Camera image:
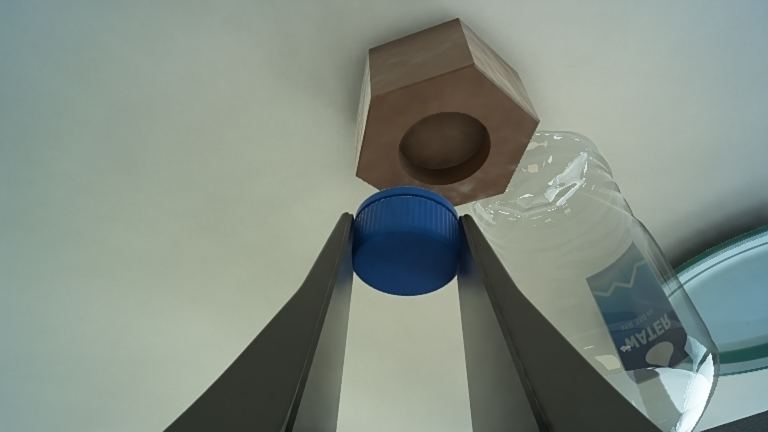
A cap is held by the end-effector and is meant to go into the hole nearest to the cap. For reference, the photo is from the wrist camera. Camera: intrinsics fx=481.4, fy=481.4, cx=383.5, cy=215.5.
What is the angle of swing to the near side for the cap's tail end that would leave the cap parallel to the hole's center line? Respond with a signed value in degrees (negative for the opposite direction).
-1
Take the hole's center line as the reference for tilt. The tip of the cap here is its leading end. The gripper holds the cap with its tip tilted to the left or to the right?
The tip is tilted to the right.
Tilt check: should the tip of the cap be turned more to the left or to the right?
left
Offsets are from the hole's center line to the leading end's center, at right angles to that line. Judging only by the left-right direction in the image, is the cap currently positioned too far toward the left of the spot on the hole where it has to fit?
Yes
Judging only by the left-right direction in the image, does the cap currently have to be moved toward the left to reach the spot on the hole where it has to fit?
No
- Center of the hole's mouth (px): [444, 151]
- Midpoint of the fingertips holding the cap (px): [401, 220]
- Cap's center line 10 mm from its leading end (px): [405, 251]
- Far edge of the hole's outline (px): [448, 184]
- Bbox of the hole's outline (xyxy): [398, 111, 490, 185]
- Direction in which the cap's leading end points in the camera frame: [0.06, -0.71, 0.70]
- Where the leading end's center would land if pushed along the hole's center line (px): [398, 152]
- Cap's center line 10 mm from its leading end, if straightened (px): [409, 251]
